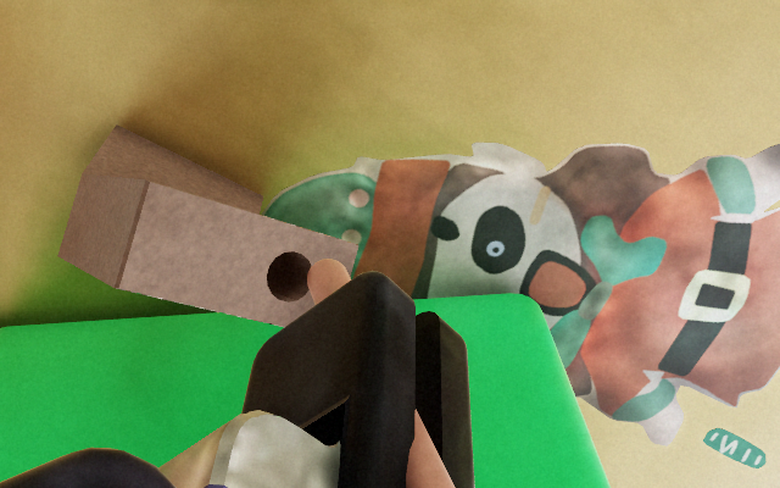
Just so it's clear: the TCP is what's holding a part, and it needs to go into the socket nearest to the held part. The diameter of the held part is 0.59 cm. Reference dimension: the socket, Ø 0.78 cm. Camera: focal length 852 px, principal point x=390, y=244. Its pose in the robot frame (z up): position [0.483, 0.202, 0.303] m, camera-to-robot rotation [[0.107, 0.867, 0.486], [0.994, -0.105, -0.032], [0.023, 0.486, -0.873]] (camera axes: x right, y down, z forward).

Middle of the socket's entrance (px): x=290, y=276
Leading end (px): x=325, y=273
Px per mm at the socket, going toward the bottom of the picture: 6.4
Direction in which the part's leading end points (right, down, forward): [-0.25, -0.37, 0.89]
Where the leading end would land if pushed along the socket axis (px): x=293, y=264
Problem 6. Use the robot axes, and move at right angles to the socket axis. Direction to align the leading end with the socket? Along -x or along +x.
+x
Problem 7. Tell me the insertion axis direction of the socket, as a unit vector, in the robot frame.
[0.28, -0.53, -0.80]
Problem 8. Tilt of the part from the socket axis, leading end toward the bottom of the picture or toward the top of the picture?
Up
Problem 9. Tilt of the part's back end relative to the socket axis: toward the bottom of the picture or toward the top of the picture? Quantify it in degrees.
20° down
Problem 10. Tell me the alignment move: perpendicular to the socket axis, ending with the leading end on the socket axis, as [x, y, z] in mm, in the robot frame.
[1.5, -0.7, 1.0]
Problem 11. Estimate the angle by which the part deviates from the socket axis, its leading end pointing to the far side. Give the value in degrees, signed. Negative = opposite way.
10
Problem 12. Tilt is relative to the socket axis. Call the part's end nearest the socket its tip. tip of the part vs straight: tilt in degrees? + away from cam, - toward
+10°
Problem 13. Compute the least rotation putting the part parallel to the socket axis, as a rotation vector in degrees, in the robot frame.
[-19, -12, 1]
